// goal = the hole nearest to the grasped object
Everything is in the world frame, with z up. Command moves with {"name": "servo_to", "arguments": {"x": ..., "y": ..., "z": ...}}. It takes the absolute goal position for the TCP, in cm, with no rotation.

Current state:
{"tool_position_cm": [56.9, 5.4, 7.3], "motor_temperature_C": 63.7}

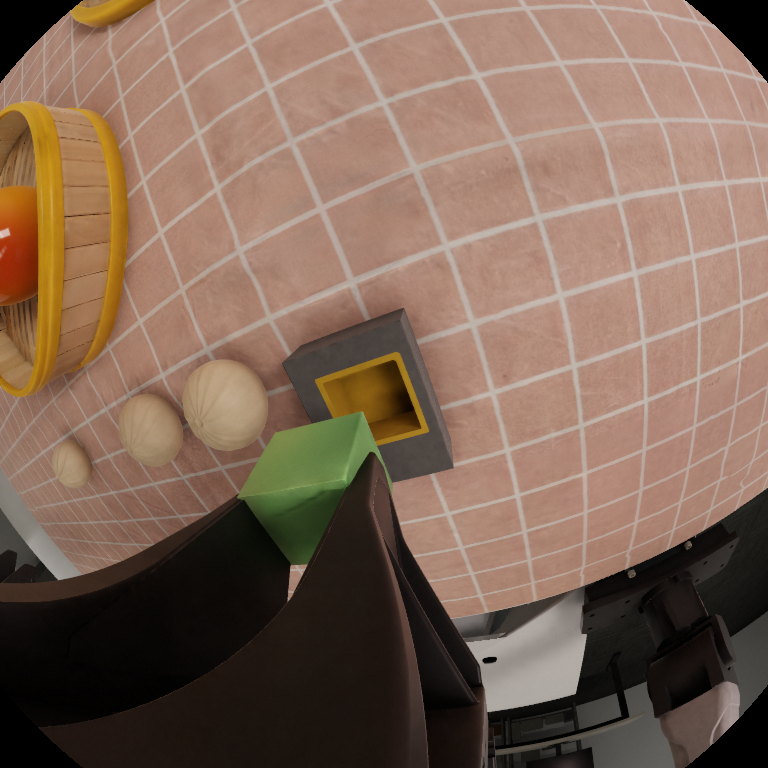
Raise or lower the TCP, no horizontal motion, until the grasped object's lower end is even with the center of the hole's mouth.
{"name": "servo_to", "arguments": {"x": 56.9, "y": 5.4, "z": 3.5}}
